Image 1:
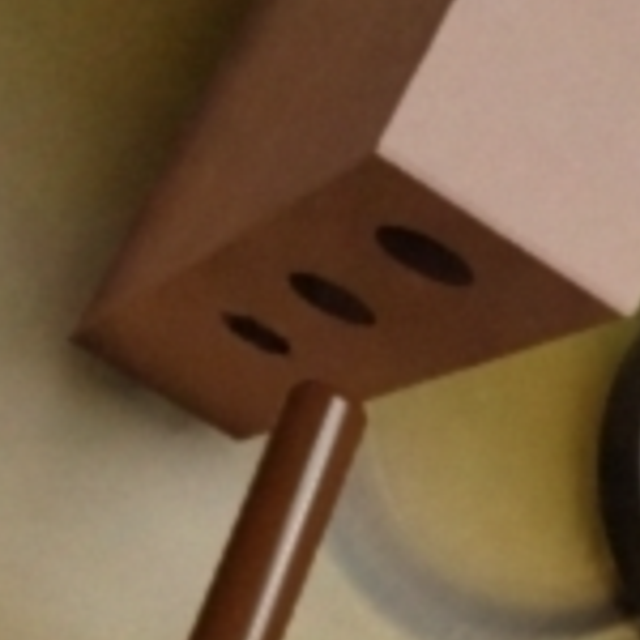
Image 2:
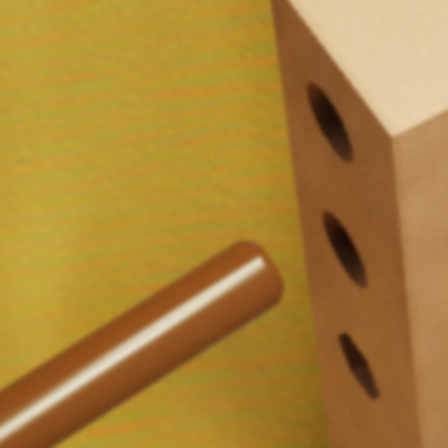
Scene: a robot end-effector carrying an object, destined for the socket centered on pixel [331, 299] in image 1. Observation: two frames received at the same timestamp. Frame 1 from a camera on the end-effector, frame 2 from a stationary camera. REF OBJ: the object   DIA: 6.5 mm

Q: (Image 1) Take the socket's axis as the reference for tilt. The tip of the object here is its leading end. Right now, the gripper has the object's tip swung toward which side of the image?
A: Left

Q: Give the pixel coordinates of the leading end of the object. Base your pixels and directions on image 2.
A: [266, 267]

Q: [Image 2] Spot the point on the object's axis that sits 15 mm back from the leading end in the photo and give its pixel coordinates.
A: [122, 358]

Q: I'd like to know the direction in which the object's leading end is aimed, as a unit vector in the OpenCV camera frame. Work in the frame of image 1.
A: [0.36, -0.92, 0.16]

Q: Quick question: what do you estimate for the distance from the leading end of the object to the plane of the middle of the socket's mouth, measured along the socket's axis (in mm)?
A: 8

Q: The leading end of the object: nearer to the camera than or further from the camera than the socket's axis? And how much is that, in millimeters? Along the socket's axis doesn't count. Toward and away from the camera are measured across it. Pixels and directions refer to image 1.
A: 6 mm nearer

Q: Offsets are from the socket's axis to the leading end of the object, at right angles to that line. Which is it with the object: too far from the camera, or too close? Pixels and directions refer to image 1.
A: Too close to the camera, 6 mm.

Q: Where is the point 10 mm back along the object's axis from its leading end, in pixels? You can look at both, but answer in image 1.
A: [283, 517]

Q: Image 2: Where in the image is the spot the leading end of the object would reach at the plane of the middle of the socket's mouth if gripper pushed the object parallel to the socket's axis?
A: [351, 222]

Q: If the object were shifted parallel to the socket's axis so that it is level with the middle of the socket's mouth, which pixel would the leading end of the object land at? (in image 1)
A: [382, 299]

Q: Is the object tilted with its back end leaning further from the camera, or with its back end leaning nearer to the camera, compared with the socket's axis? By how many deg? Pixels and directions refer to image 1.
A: 0.7° further

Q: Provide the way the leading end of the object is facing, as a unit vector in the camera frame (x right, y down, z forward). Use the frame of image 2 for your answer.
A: [0.81, -0.51, 0.29]

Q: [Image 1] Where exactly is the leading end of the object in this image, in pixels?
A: [332, 394]

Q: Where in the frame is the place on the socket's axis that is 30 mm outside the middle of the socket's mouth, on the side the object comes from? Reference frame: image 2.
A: [43, 407]

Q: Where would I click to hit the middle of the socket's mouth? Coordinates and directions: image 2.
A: [344, 249]

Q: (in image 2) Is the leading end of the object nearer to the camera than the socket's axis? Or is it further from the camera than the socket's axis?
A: nearer

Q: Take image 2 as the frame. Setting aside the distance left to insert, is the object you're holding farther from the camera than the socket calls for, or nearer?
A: Nearer
